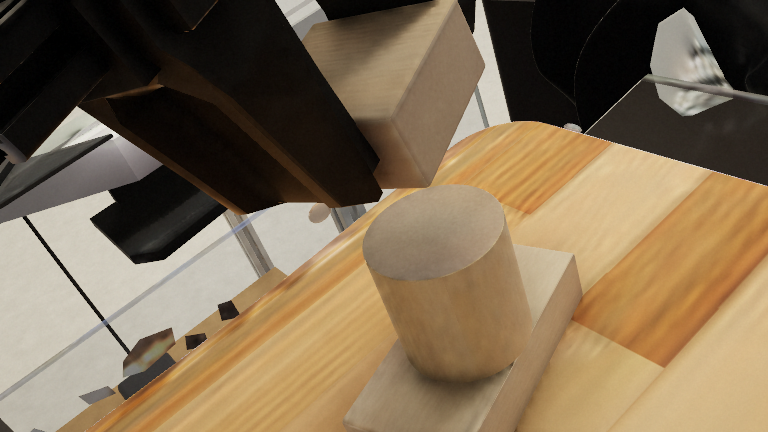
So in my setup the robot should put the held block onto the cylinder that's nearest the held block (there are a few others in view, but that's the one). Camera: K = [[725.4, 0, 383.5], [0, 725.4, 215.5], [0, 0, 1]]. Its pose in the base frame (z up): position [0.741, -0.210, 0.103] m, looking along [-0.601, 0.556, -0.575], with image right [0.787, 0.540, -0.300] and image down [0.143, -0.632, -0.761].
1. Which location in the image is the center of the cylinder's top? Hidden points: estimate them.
(431, 228)
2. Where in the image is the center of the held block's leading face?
(383, 130)
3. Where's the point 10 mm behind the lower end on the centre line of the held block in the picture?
(358, 85)
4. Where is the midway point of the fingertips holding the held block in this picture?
(368, 108)
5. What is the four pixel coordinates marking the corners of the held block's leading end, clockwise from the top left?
(347, 83), (488, 65), (430, 191), (278, 194)
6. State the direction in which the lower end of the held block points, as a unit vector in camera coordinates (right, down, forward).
[0.42, 0.66, 0.62]
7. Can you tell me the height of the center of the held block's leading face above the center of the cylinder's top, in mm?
26.8
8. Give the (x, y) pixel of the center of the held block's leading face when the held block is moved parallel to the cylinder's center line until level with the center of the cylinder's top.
(424, 244)
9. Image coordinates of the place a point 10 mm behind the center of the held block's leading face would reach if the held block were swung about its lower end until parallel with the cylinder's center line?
(365, 80)
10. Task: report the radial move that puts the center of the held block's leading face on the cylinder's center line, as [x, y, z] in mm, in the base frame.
[-1.1, 4.4, 0.0]
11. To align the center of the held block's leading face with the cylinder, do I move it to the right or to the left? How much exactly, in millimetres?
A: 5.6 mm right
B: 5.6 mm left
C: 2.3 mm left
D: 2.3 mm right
D
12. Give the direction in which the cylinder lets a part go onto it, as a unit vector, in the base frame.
[0.00, 0.00, -1.00]
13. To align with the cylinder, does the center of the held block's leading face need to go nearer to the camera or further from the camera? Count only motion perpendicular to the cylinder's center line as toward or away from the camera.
Further
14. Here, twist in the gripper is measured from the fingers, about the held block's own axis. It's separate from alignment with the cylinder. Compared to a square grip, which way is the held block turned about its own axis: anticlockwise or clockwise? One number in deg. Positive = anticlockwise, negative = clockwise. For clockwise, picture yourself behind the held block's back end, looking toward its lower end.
0
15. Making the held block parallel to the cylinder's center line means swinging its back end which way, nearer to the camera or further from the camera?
Further
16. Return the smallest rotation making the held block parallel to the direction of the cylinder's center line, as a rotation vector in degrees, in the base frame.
[-9, 3, 0]
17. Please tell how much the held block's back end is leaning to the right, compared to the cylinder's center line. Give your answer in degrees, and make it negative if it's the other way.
-8
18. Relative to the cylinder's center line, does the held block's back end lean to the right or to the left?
Left
